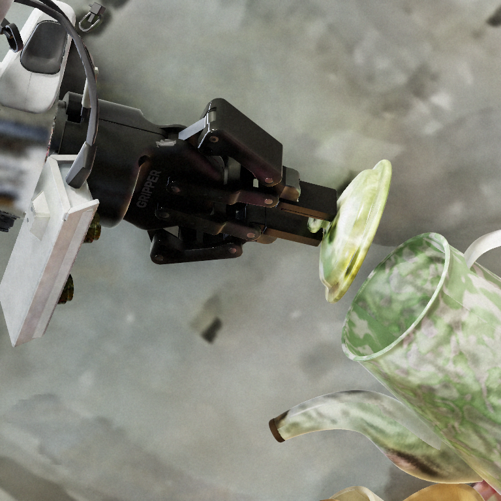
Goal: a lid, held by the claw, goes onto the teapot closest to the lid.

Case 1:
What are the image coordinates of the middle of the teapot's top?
(393, 295)

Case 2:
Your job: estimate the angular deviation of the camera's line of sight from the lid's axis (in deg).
80.0°

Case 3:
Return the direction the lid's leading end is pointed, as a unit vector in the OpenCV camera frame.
[0.92, 0.37, 0.12]

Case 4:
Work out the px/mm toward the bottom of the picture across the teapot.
1.6

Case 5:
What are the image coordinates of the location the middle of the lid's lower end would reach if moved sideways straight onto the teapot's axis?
(352, 262)

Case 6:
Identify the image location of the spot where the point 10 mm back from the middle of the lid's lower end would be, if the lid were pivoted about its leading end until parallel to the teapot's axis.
(349, 223)

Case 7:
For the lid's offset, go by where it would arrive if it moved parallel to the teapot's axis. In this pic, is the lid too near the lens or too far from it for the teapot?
Too far

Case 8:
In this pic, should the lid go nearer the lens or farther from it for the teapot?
Nearer

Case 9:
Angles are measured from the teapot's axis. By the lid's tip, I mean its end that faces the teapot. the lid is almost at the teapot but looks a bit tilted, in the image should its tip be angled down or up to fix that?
its tip should be angled down.

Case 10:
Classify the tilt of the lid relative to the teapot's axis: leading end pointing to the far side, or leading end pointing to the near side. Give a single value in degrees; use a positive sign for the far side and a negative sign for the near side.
-12.6

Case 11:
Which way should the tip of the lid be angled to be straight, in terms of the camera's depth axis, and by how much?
Away from the camera, 12.6°
